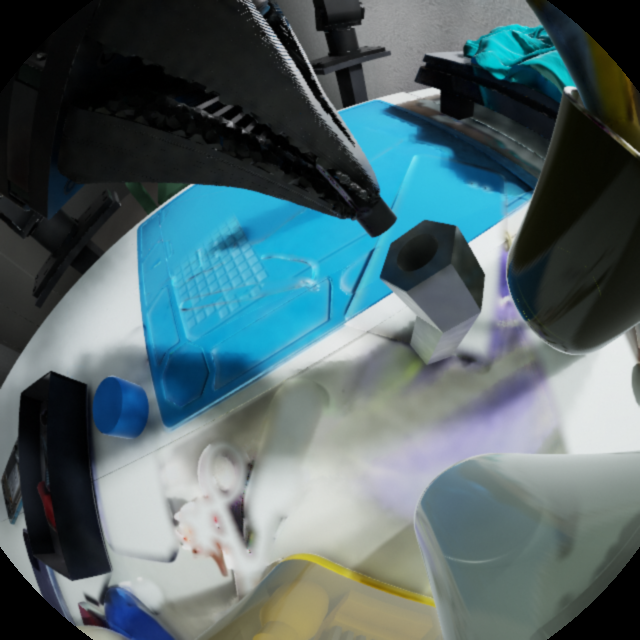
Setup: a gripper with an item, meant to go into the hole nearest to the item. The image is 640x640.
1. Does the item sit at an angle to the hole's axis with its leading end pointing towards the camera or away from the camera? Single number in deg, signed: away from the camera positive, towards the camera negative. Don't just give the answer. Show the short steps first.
If it were straight, the item would be seen about 62° from end-on
It's seen about 72° from end-on
Its rear end leans 72 - 62 = 10° away from the camera, so its leading end points towards the camera
Answer: -10
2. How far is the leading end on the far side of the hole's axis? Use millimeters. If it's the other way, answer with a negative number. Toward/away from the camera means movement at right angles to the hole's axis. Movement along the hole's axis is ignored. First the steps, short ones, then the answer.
Leading end at (383, 226), hole at (416, 251)
Gap along the axis ≈ 8.8 mm
Pushed straight in, it lands at (399, 244)
Its miss has a component of 16.8 px away from the camera
Scale that way ≈ 1.8 px/mm
Offset = 16.8 / 1.8 = 9.3 mm
Answer: 9.3
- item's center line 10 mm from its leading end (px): (363, 202)
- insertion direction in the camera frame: [0.71, 0.49, 0.51]
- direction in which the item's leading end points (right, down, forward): [0.68, 0.62, 0.39]
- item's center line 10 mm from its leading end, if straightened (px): (362, 204)
